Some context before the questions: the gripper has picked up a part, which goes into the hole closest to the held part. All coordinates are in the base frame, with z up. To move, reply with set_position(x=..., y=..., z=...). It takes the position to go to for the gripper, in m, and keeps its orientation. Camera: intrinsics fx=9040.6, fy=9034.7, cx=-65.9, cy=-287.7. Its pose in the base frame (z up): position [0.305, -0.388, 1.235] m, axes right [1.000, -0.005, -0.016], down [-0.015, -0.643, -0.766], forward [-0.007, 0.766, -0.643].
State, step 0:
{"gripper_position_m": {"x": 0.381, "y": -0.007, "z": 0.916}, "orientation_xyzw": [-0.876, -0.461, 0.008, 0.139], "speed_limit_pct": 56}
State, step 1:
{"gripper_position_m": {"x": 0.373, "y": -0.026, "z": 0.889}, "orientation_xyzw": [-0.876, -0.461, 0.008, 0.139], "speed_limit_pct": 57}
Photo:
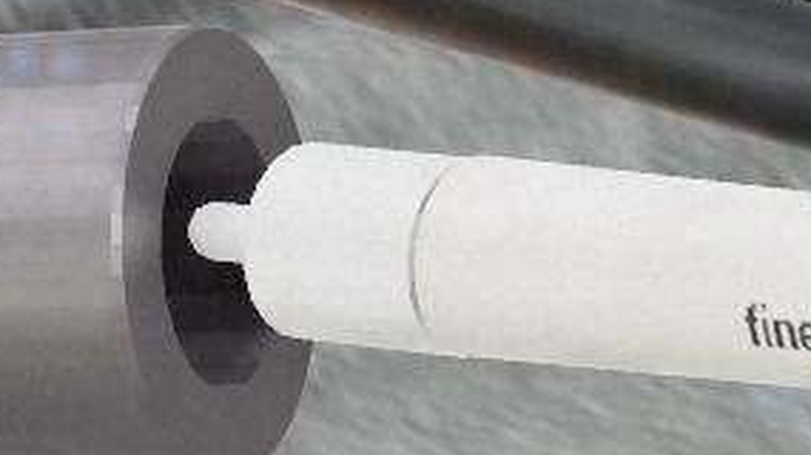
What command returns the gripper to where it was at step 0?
set_position(x=0.381, y=-0.007, z=0.916)

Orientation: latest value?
[-0.876, -0.461, 0.008, 0.139]
